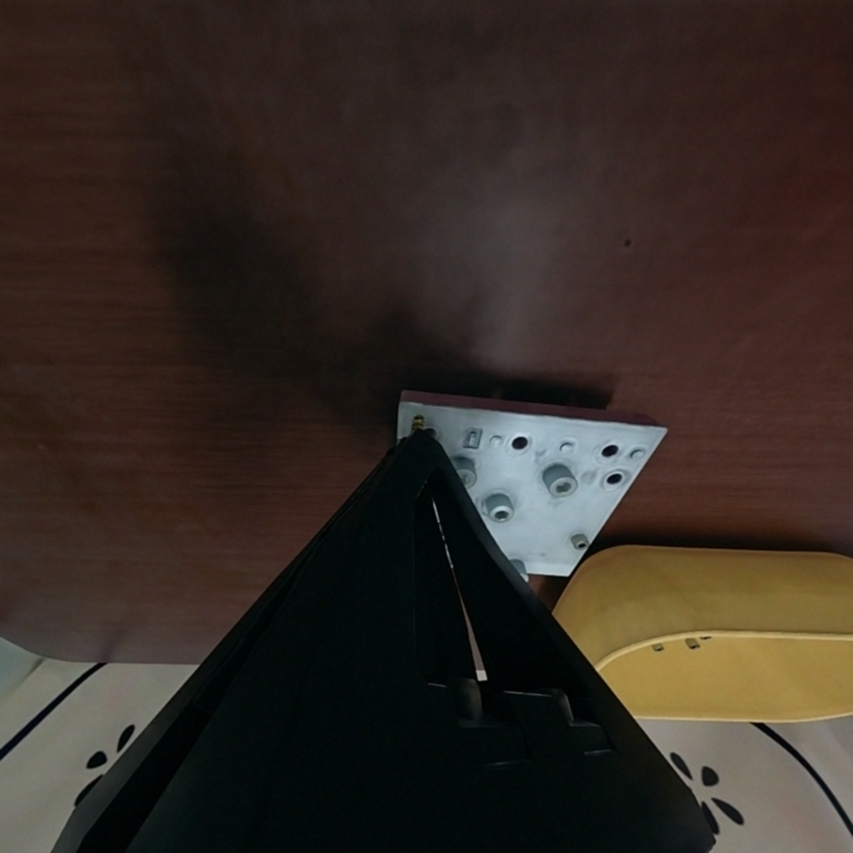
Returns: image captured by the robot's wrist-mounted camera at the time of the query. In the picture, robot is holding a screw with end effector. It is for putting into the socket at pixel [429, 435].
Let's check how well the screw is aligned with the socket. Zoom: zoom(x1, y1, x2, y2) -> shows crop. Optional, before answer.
zoom(350, 360, 450, 460)
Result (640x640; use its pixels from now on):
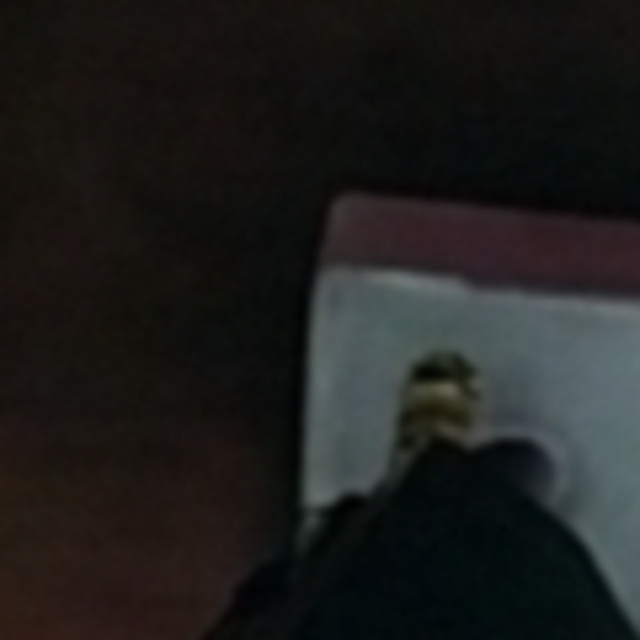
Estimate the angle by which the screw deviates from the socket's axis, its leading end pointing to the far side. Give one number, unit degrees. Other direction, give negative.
-5
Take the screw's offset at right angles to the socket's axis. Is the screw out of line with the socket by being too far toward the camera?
Yes
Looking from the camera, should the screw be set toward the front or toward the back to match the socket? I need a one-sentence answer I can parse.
It should be set toward the back.
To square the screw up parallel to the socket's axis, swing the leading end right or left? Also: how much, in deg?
left, 3°
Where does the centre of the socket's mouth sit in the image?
(509, 481)
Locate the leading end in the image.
(443, 373)
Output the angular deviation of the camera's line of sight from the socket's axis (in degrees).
33°
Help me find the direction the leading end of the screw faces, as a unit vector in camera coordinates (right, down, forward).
[0.06, -0.59, 0.80]
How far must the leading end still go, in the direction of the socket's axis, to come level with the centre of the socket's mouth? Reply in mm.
1 mm
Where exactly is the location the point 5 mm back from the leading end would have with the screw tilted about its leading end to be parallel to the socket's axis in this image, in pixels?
(440, 414)
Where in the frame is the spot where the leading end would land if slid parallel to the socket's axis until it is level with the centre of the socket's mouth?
(443, 367)
